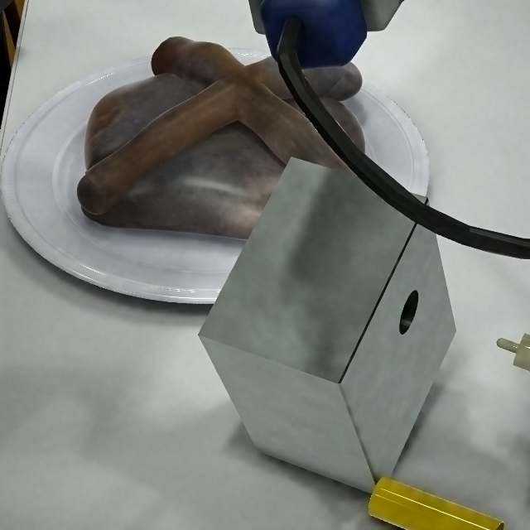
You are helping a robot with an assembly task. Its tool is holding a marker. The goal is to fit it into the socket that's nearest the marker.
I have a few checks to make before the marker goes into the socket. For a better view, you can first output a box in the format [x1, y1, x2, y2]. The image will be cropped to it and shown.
[360, 250, 530, 420]
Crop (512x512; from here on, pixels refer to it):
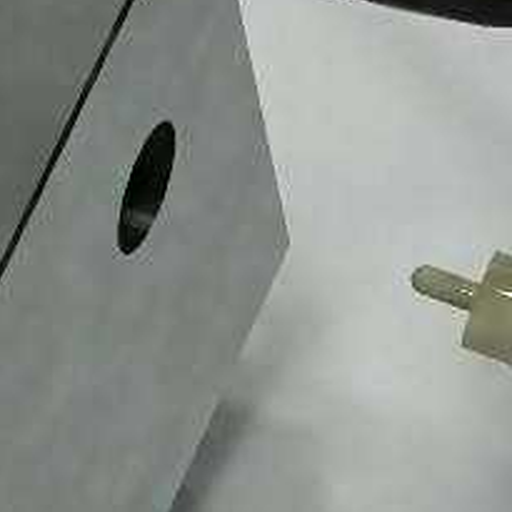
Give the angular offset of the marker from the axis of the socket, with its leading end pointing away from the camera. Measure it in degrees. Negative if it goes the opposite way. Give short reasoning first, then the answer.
Leading end at (411, 274)
10 mm back along its center line: (497, 306)
If it were straight, that would be at (497, 302)
The difference has a component of 2.6 px away from the camera
At about 1.93 px/mm, that's 2.6 / 1.93 = 1.3 mm
Its back end leans asin(1.3 / 10) = 7° that way, so its leading end points towards the camera
Answer: -7
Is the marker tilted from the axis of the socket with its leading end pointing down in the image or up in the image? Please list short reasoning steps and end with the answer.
Leading end at (411, 274)
10 mm back along its center line: (497, 306)
If it were straight, that would be at (497, 302)
The difference has a component of 3.7 px down in the image
At about 9.13 px/mm, that's 3.7 / 9.13 = 0.4 mm
Its back end leans asin(0.4 / 10) = 2° that way, so its leading end points up in the image
Answer: up
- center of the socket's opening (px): (146, 187)
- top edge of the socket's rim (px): (168, 120)
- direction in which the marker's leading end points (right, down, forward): [-0.91, -0.34, 0.24]
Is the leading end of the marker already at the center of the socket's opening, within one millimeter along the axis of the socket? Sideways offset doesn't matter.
no
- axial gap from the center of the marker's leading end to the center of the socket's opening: 31.6 mm
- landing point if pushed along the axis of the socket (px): (148, 188)
